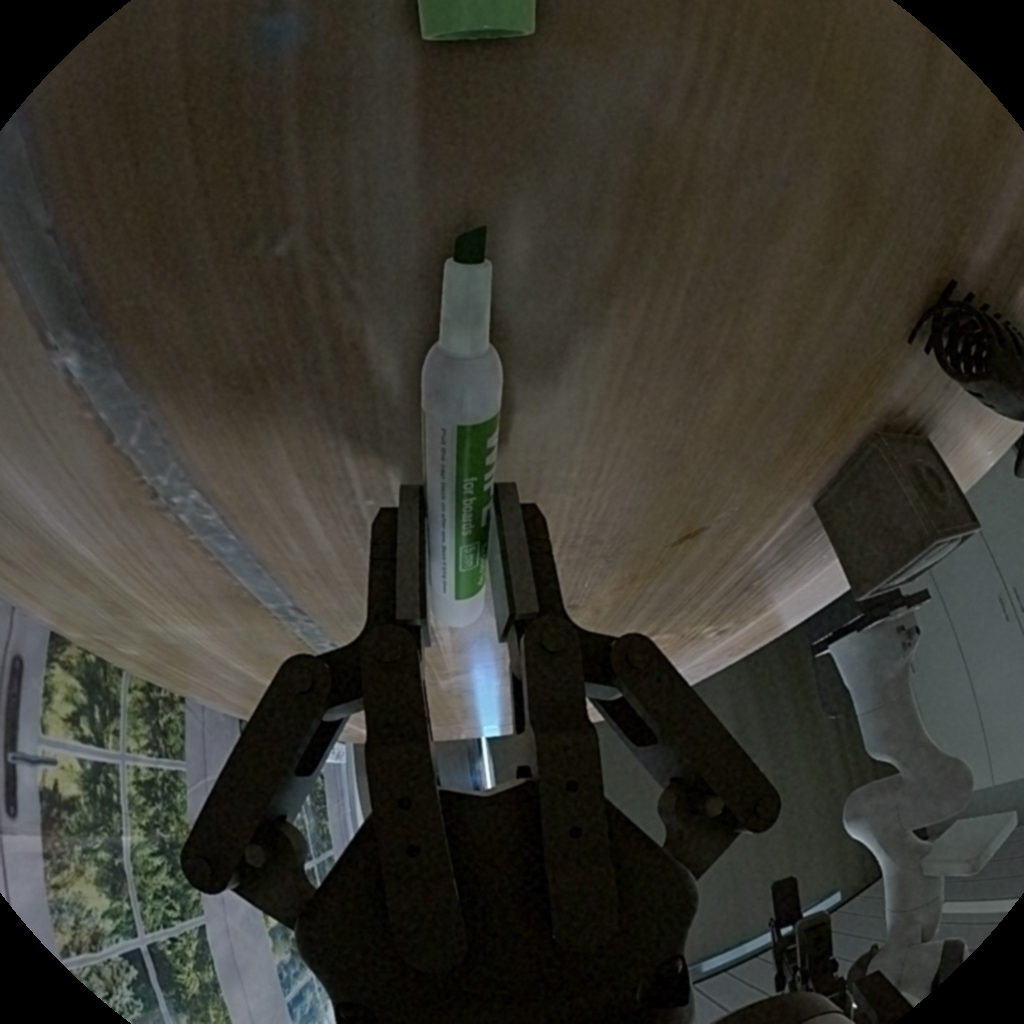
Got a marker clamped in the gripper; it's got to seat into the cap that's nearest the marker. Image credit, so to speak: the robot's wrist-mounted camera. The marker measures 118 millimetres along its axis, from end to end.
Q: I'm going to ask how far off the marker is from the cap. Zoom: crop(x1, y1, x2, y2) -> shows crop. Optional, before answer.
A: crop(220, 0, 770, 550)
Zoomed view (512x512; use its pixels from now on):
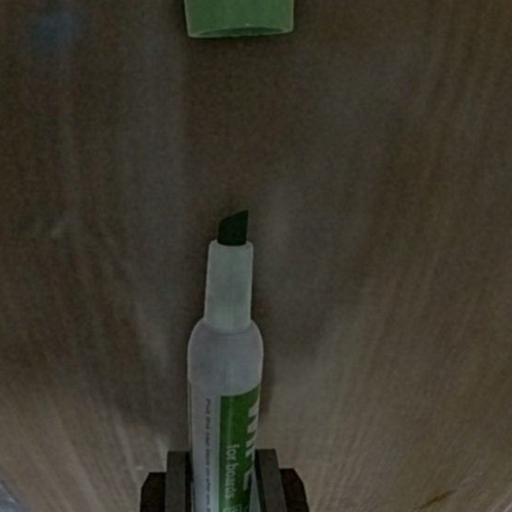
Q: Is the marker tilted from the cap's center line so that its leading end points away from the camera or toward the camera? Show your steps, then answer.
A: If it were straight, the marker would be seen about 109° from end-on
It's seen about 101° from end-on
Its back end leans 109 - 101 = 8° toward the camera, so its leading end points away from the camera
Answer: Away
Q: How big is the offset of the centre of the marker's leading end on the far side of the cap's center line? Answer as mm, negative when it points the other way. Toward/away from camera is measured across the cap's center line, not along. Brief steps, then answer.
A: Leading end at [239, 209], cap at [240, 31]
Gap along the axis ≈ 32.6 mm
Pushed straight in, it lands at [228, 31]
Its miss has a component of 1.2 px toward the camera
Scale that way ≈ 0.6 px/mm
Offset = 1.2 / 0.6 = 2.0 mm
Answer: -2.0
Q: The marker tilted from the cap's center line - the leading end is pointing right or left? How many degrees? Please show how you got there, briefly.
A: Leading end at [239, 209]
50 mm back along its center line: [226, 420]
If it were straight, that would be at [253, 401]
The difference has a component of 26.8 px left
At about 4.04 px/mm, that's 26.8 / 4.04 = 6.6 mm
Its back end leans asin(6.6 / 50) = 8° that way, so its leading end points right
Answer: Right, 8°
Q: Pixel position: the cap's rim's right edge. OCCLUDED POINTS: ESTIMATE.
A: [285, 30]
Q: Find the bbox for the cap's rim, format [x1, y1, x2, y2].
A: [195, 27, 285, 36]
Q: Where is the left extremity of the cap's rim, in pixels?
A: [195, 35]
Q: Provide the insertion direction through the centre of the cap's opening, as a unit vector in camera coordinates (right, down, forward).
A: [-0.02, -0.56, -0.83]
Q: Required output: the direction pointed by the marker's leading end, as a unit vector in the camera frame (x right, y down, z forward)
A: [0.10, -0.67, -0.74]
